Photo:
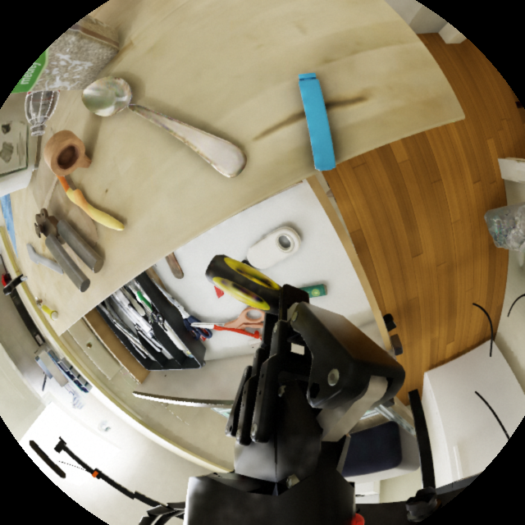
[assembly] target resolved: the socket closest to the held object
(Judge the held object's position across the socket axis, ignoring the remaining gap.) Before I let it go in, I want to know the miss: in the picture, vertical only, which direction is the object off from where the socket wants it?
Up

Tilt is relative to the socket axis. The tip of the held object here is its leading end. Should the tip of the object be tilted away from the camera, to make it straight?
No

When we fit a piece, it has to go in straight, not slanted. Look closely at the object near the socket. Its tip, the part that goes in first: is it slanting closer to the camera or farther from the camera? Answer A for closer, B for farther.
B

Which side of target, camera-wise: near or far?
Far.

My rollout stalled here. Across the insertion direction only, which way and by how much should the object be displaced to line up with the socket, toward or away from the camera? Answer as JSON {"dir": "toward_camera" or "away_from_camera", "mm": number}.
{"dir": "toward_camera", "mm": 16.0}

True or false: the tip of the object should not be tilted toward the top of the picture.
False
